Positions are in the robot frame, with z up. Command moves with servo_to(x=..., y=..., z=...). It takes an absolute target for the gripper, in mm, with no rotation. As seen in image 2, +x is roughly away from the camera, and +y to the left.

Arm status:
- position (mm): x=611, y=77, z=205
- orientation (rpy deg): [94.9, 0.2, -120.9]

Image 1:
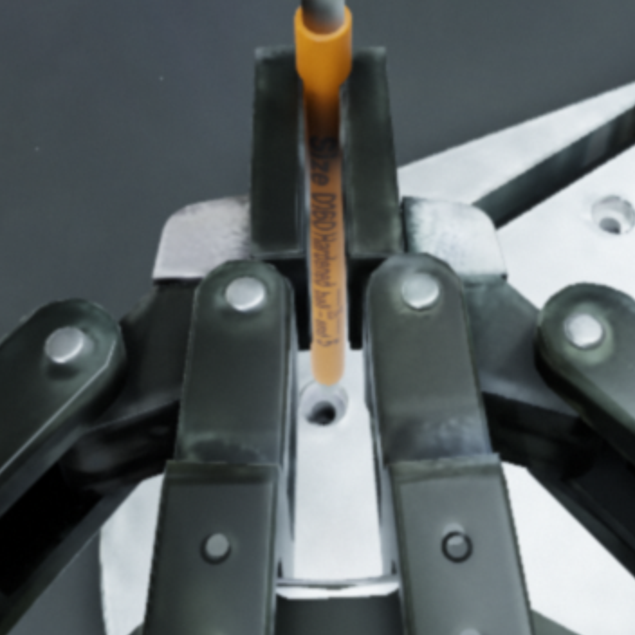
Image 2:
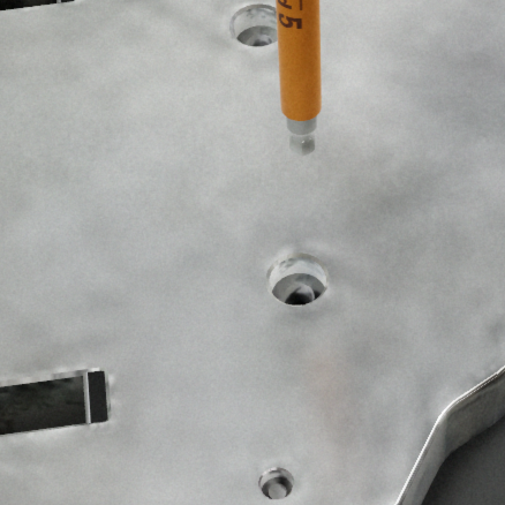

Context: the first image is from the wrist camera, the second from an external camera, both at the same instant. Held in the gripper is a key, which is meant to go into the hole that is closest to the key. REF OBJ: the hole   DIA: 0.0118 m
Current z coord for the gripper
205 mm
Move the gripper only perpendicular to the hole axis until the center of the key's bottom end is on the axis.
servo_to(x=602, y=81, z=205)
